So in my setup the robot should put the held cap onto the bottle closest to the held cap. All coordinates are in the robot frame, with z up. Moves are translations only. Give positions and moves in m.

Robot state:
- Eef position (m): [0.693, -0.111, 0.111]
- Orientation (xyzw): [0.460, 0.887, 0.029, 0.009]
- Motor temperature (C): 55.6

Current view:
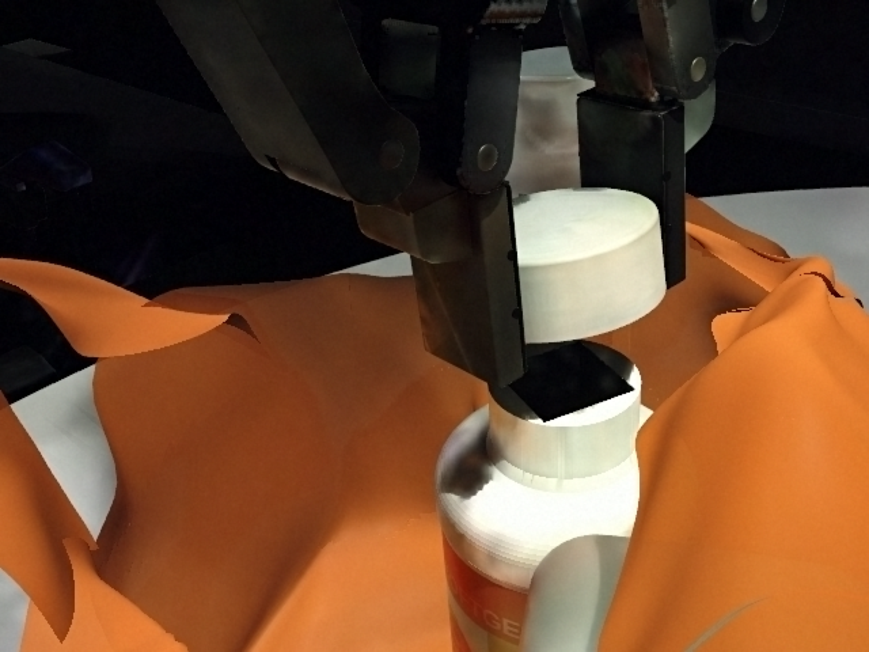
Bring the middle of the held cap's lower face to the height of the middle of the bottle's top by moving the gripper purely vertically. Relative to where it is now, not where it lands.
[0.000, 0.000, -0.019]
